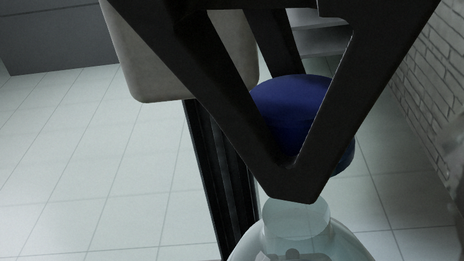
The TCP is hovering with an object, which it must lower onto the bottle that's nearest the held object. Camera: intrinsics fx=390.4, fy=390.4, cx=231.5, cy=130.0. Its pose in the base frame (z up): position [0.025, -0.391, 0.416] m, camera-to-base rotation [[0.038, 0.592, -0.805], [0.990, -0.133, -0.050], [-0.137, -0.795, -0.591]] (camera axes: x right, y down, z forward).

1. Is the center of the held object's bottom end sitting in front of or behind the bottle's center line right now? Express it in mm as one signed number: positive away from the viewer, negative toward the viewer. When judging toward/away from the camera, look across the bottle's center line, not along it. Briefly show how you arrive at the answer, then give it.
Lower end at (298,148), bottle at (295,212)
Gap along the axis ≈ 32.8 mm
Pushed straight on, it lands at (301,214)
Its miss has a component of 2.7 px toward the viewer
Scale that way ≈ 2.02 px/mm
Offset = 2.7 / 2.02 = 1.3 mm
=> -1.3

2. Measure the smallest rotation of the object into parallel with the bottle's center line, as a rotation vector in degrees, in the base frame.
[1, 5, 0]

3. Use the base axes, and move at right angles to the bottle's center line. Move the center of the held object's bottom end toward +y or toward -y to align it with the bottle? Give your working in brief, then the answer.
Move to the right ≈ -2.3 mm, along [0.13, 0.99, 0.00]
Move away from the viewer ≈ 1.3 mm, along [-0.99, 0.13, 0.00]
y: -2.3 × 0.99 + 1.3 × 0.13 = -2.1 mm
=> -y

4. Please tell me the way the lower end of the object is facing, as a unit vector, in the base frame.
[0.08, -0.02, -1.00]

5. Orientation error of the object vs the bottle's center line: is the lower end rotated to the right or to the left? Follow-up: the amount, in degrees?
0°

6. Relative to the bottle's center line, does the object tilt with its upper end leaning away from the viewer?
Yes

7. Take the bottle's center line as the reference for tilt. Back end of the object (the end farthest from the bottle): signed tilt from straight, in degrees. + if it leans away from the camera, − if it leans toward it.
5°
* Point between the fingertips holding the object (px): (305,163)
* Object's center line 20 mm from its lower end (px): (296,94)
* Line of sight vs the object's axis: 55°
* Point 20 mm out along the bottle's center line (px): (293,174)
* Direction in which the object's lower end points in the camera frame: [0.12, 0.84, 0.52]
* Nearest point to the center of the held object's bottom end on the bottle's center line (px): (291,146)
